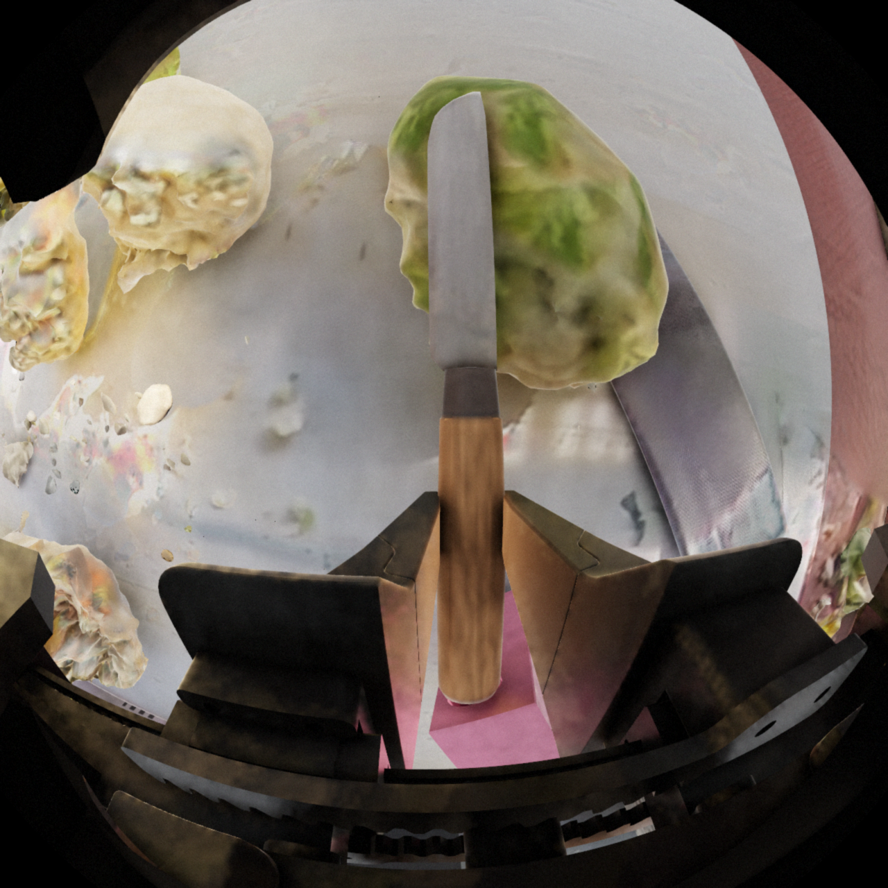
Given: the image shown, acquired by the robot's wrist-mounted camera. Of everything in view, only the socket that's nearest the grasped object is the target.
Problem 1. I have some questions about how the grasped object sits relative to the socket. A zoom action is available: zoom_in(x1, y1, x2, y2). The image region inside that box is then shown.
zoom_in(300, 520, 550, 770)
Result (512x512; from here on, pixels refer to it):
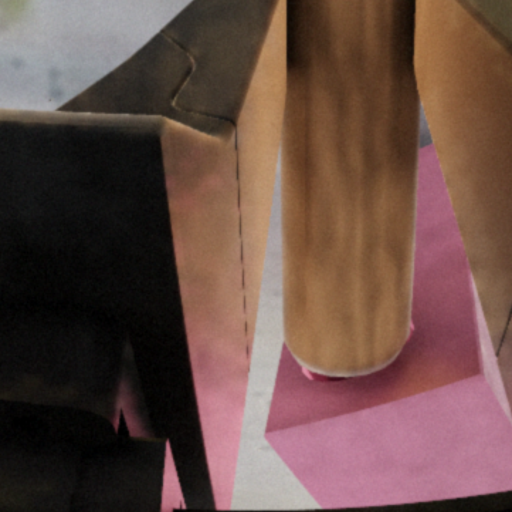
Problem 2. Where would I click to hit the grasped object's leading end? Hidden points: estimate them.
(345, 354)
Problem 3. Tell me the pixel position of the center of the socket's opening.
(357, 346)
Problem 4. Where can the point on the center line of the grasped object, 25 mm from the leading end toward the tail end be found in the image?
(347, 246)
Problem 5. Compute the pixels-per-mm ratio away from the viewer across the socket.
3.1
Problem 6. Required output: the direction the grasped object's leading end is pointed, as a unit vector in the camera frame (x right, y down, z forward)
[0.02, 0.99, 0.15]
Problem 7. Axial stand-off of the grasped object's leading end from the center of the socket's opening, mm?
5 mm
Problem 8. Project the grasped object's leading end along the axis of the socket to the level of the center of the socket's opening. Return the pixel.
(356, 370)
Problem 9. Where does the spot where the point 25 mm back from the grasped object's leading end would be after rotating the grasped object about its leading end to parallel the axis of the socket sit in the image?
(280, 250)
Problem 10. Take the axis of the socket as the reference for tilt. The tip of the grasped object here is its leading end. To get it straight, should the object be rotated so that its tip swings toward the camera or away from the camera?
Toward the camera
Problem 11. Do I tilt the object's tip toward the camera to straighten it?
Yes.
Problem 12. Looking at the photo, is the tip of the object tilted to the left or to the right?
To the left.
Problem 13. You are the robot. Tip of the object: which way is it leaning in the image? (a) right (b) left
b
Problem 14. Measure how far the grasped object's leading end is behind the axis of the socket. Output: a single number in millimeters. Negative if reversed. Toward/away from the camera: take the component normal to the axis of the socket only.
-7
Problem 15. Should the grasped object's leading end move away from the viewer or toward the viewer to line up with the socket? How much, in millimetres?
7 mm away
